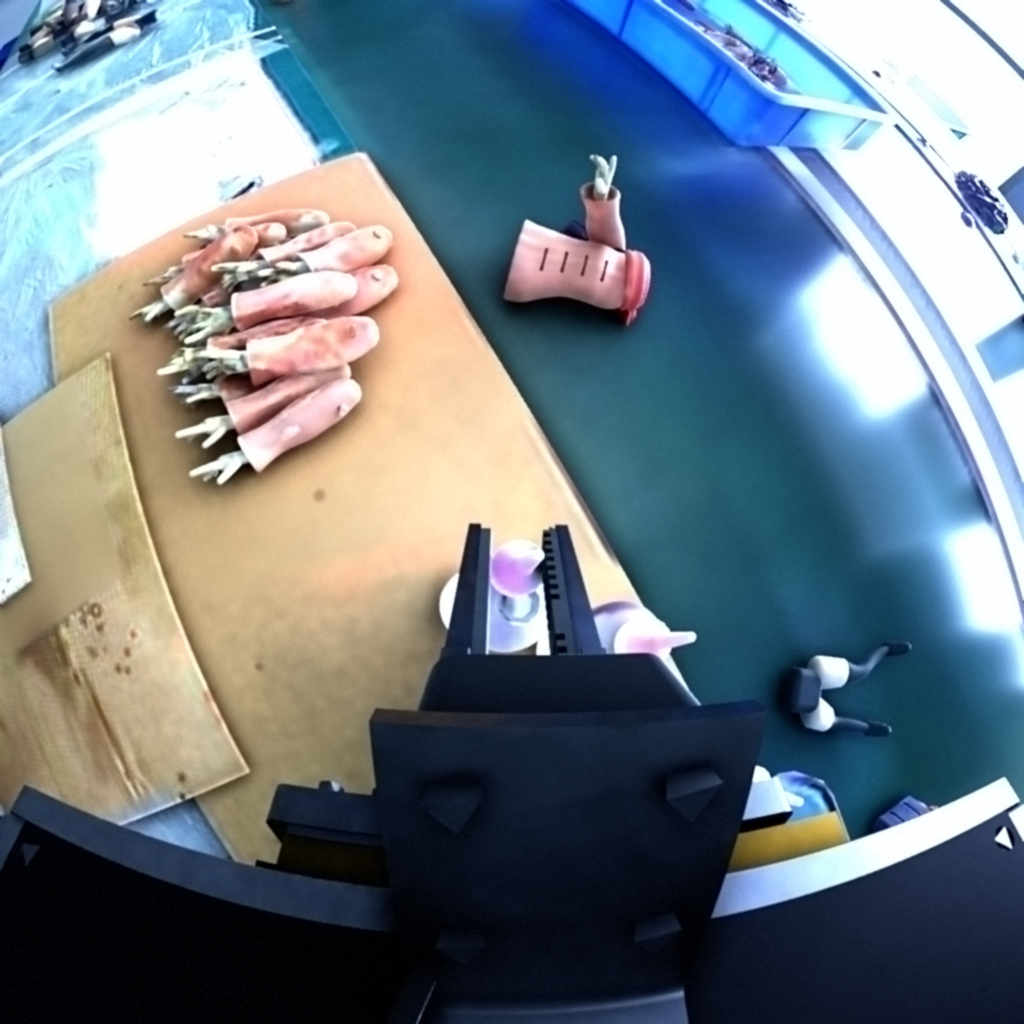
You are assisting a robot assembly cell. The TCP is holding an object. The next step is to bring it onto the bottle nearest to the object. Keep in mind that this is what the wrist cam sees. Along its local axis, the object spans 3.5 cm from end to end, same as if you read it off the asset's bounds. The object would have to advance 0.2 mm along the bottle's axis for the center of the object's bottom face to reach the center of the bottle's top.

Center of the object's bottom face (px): (514, 570)
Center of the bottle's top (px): (520, 602)
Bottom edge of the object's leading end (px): (514, 597)
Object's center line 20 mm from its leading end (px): (525, 562)
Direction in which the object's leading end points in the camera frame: [-0.16, 0.23, 0.96]
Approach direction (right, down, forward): [-0.17, 0.21, 0.96]
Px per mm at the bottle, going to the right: 3.2
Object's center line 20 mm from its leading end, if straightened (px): (526, 563)
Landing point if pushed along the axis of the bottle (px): (514, 570)
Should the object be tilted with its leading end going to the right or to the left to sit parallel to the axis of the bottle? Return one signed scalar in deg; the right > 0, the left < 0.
-1
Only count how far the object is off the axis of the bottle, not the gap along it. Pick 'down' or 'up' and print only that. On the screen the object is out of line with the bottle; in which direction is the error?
up
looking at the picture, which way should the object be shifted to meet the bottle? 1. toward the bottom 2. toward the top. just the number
1
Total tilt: 1°
